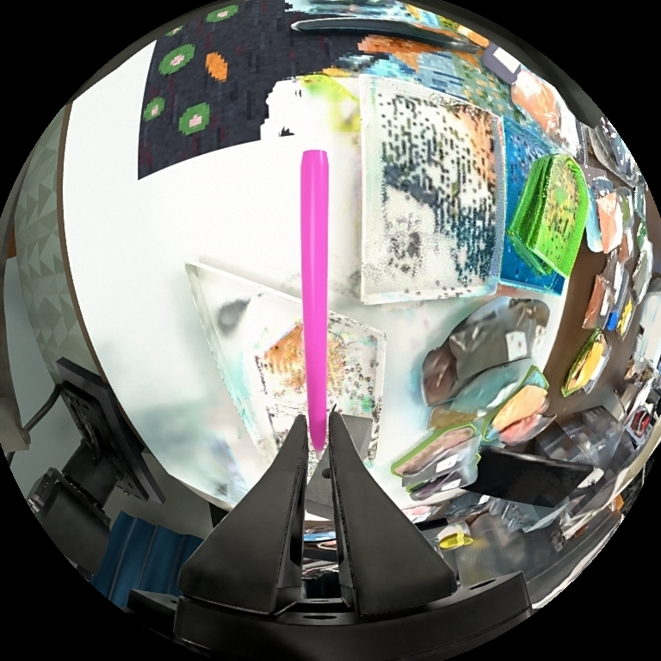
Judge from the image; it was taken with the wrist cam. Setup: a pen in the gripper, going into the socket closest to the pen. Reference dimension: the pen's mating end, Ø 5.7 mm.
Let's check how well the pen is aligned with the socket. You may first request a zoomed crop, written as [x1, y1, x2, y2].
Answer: [270, 390, 370, 490]
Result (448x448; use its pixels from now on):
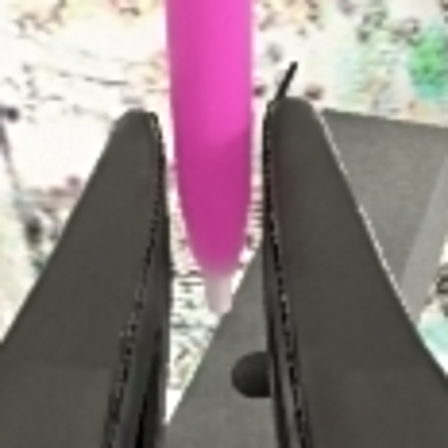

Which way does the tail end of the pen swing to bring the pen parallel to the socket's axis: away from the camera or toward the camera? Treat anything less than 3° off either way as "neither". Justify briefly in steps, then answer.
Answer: If it were straight, the pen would be seen about 37° from end-on
It's seen about 31° from end-on
Its tail end leans 37 - 31 = 6° toward the camera, so its leading end points away from the camera
Final answer: Away

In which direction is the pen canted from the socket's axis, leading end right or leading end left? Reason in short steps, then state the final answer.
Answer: Leading end at (219,304)
30 mm back along its center line: (212,134)
If it were straight, that would be at (176,112)
The difference has a component of 31.2 px right
At about 11.03 px/mm, that's 31.2 / 11.03 = 2.8 mm
Its tail end leans asin(2.8 / 30) = 5° that way, so its leading end points left
Final answer: Left

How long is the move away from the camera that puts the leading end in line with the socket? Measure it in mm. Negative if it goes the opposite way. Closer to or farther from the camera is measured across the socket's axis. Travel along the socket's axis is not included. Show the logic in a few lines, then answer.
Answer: Leading end at (219,304), socket at (260,374)
Gap along the axis ≈ 12.8 mm
Pushed straight in, it lands at (233,365)
Its miss has a component of 14.1 px away from the camera
Scale that way ≈ 6.78 px/mm
Offset = 14.1 / 6.78 = 2.1 mm
Final answer: -2.1

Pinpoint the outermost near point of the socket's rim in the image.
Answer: (266,398)

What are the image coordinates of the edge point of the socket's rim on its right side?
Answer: (290,368)

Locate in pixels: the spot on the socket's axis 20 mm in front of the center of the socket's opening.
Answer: (239,274)

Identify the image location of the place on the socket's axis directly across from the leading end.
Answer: (247,313)
